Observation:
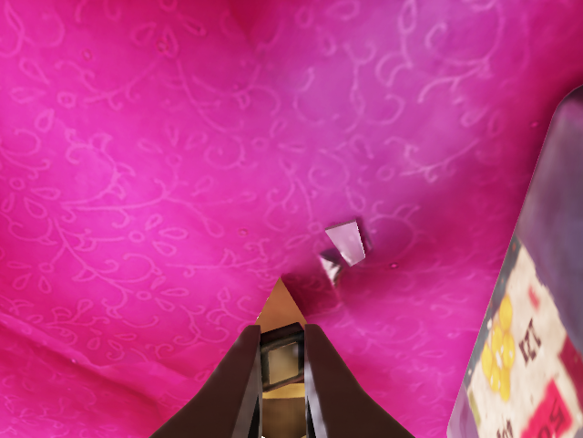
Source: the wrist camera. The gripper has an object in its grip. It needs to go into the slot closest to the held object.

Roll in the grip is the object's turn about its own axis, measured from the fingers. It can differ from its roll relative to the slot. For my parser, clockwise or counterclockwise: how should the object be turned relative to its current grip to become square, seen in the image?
clockwise
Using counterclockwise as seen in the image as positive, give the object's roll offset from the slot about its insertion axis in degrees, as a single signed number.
21
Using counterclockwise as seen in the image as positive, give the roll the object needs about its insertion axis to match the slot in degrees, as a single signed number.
-21
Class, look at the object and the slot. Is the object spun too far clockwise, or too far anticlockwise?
anticlockwise
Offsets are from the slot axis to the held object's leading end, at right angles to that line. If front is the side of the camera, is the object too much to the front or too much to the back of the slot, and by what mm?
Too much to the back, 0.7 mm.
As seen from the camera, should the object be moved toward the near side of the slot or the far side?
near
